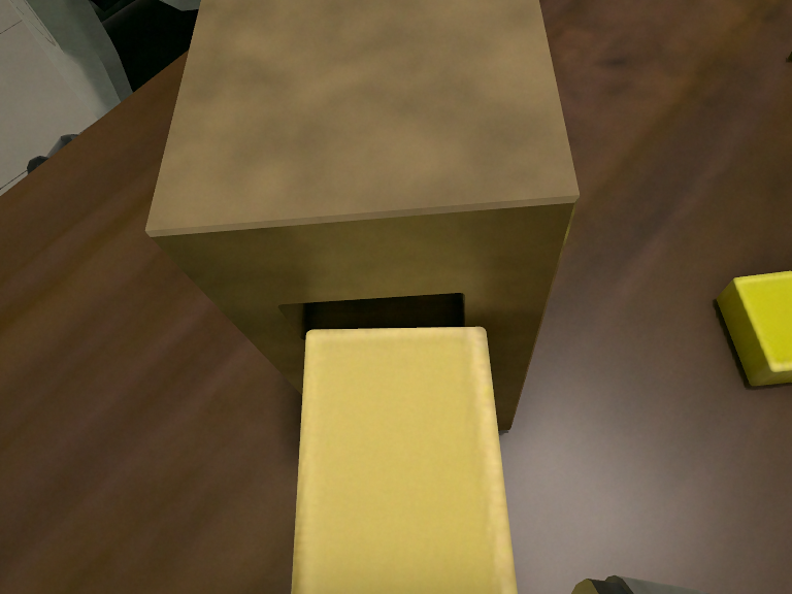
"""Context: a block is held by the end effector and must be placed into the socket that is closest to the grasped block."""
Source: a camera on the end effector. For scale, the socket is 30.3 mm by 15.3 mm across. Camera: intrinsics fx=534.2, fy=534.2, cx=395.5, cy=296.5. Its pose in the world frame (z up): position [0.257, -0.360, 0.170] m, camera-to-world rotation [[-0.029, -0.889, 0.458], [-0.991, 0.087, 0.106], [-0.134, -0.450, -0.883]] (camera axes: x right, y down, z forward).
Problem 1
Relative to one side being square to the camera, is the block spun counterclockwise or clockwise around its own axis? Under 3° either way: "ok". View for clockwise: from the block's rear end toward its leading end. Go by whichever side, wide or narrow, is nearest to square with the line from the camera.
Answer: ok
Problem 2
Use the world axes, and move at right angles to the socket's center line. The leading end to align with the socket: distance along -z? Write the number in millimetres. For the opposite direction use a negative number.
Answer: -4.4
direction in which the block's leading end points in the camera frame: [-0.03, -0.88, 0.48]
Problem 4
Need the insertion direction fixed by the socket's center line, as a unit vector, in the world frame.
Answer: [1.00, -0.02, 0.00]
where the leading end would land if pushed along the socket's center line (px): [395, 327]
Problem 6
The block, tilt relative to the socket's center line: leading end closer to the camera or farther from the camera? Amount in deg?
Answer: 2° farther
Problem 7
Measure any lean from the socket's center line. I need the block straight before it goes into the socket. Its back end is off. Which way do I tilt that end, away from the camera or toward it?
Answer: Away from the camera.
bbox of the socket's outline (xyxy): [275, 292, 465, 340]
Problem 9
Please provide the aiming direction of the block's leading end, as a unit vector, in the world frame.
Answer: [1.00, 0.00, -0.02]
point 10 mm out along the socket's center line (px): [375, 374]
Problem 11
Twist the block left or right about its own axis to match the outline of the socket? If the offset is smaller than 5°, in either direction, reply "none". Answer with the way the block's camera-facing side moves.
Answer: left
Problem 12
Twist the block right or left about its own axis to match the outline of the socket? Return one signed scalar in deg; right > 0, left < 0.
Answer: -8
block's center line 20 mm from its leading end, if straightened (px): [397, 461]
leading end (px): [395, 343]
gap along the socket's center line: 3.0 mm
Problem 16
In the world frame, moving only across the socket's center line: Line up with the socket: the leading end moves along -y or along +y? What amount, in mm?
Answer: 2.7 mm +y
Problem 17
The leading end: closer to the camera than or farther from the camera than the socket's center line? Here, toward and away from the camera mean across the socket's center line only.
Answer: farther
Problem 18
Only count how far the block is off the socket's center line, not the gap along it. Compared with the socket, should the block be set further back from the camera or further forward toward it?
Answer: Further forward
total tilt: 2°
